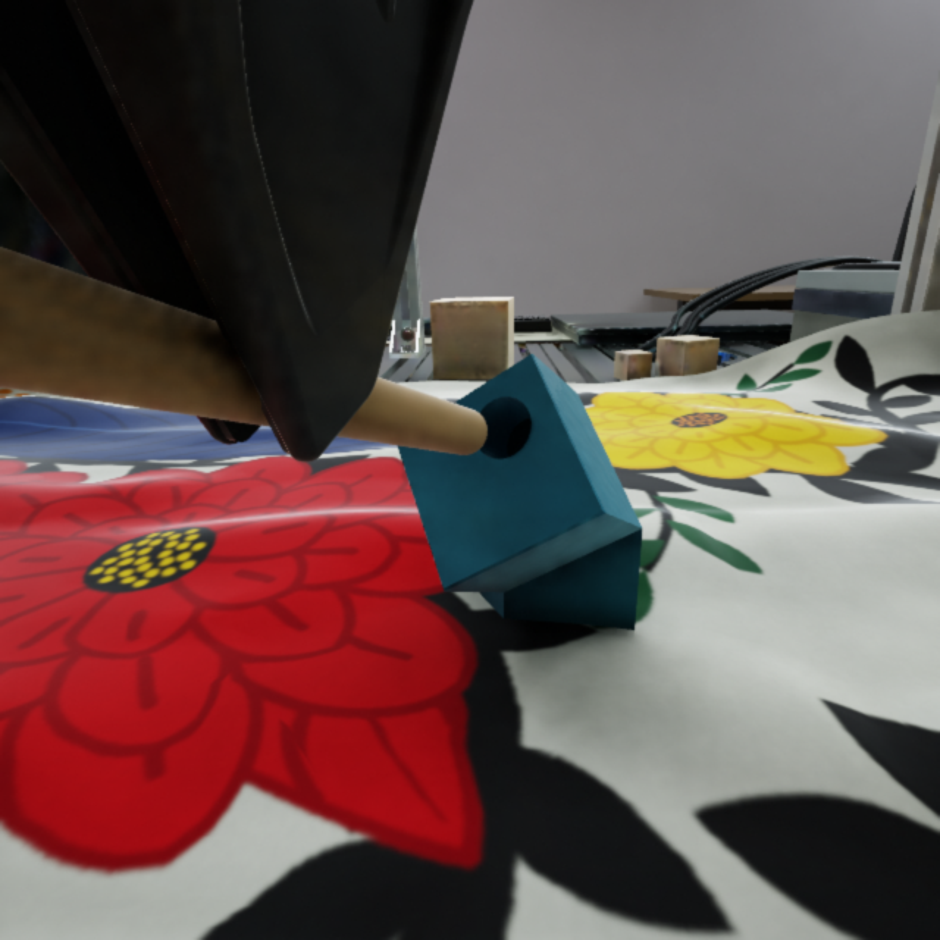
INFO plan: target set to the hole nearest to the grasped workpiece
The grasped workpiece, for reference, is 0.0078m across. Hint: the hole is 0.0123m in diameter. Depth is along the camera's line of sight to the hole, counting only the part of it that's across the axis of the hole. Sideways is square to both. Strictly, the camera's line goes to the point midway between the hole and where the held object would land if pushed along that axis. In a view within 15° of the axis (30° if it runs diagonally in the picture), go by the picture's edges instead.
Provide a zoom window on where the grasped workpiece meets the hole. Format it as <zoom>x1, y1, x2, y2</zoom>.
<zoom>310, 260, 590, 540</zoom>
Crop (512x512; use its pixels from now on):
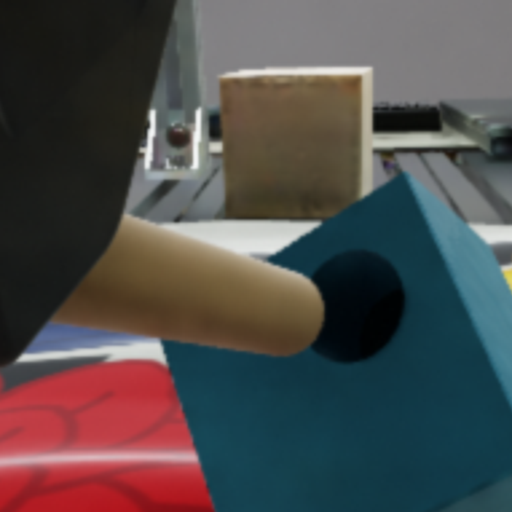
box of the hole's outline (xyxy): [299, 249, 404, 363]
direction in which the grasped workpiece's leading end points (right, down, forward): [0.38, 0.03, 0.92]
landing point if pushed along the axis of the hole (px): (359,349)
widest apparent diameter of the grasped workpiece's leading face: 85 px
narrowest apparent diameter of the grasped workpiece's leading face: 78 px
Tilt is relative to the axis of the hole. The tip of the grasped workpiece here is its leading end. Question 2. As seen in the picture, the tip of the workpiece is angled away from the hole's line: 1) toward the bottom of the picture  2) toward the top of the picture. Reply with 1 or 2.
2
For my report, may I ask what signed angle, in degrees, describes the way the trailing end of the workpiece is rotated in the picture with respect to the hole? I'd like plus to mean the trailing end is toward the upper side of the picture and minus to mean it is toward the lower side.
-4°
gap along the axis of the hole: 15.2 mm
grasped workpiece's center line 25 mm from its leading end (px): (149,280)
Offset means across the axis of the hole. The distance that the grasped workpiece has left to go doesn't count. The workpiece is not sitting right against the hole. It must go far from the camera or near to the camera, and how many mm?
Far from the camera, by 3.4 mm.
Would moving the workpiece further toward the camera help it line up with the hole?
No
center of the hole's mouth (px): (350,306)
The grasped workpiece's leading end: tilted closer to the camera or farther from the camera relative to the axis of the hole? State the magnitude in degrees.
farther, 11 degrees
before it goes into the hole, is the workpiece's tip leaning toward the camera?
no
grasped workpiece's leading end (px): (287,314)
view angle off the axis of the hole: 31 degrees
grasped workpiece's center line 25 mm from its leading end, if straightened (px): (113,230)
